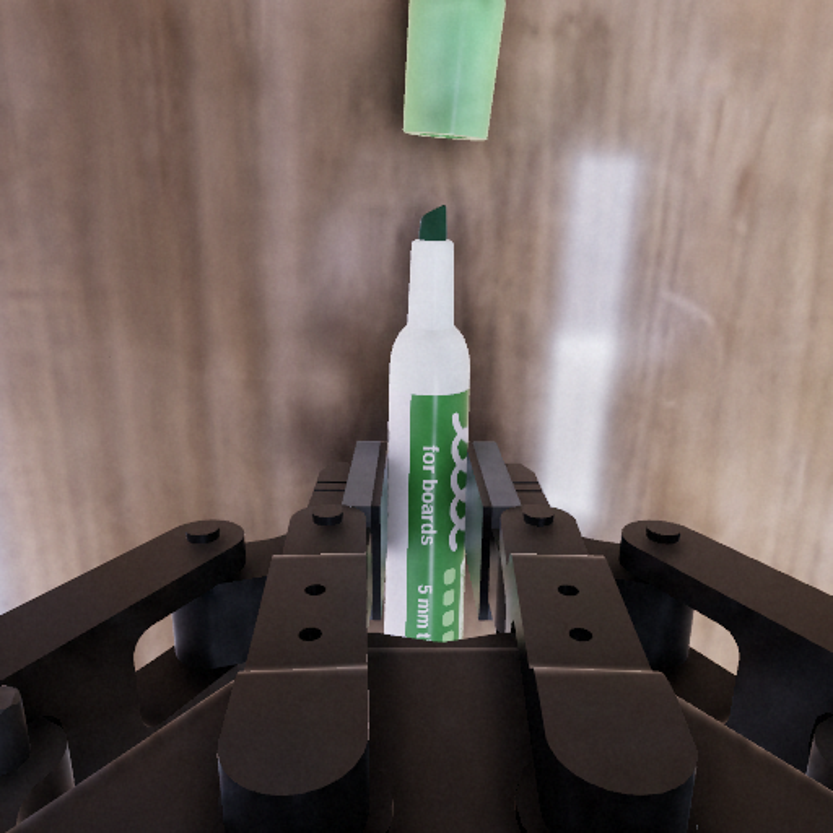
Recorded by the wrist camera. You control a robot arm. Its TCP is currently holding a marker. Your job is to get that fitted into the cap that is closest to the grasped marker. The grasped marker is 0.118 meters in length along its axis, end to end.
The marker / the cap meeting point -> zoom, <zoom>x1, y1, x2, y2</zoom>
<zoom>240, 30, 530, 320</zoom>
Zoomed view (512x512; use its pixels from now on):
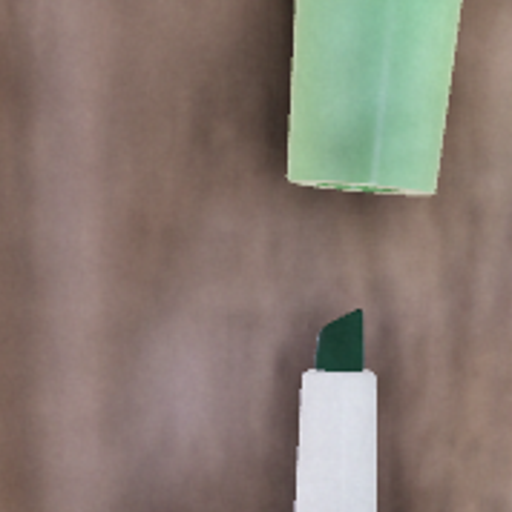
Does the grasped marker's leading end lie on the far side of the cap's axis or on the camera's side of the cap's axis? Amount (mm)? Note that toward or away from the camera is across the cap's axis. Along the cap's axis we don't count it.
Can't tell exactly from this view: probably between 11 mm to the camera's side and 13 mm to the far side. A closer look or another angle would help.
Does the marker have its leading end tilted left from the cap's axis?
yes
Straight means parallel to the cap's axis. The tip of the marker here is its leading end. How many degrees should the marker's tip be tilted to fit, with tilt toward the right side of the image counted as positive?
4°
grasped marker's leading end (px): (348, 308)
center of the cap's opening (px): (361, 187)
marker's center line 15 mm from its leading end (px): (345, 449)
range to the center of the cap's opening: 14.6 cm
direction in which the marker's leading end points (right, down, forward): [0.02, -0.95, -0.30]
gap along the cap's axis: 12 mm
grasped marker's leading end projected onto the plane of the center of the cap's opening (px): (360, 186)
